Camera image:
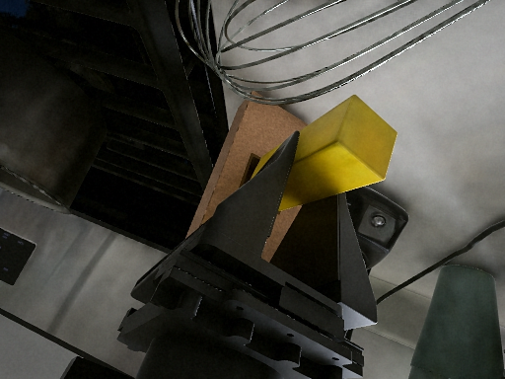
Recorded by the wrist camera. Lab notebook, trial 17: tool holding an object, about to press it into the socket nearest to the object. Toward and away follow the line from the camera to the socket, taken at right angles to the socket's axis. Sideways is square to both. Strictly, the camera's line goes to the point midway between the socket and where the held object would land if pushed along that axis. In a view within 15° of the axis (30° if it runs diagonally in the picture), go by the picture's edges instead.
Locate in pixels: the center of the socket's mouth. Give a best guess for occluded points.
(265, 183)

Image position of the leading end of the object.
(270, 183)

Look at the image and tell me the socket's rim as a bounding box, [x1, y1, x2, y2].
[240, 156, 288, 211]

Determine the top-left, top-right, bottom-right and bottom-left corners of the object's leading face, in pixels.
(261, 155), (293, 179), (279, 212), (244, 188)

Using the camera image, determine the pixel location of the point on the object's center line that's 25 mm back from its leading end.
(292, 173)

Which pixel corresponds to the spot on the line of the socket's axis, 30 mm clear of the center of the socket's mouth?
(287, 172)

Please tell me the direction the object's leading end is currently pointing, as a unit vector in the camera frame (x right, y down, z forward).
[-0.45, 0.22, 0.87]

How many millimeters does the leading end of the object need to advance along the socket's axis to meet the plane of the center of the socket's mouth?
20.3 mm

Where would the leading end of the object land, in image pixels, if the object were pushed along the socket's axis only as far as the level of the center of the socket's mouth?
(256, 190)

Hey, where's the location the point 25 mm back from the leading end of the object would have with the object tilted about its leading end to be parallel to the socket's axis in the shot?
(291, 173)

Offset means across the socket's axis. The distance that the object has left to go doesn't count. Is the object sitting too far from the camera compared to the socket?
No

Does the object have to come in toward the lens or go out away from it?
out

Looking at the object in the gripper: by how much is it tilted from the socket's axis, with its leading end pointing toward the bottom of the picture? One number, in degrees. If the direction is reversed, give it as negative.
-1

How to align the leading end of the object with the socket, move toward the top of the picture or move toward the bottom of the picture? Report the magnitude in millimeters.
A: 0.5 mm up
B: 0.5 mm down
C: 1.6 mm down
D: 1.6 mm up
D

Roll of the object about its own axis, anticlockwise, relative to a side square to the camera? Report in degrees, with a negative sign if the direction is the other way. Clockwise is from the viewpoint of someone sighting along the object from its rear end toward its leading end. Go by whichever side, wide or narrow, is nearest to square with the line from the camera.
34

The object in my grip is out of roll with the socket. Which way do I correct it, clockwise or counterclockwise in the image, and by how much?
Counterclockwise, by 8°.
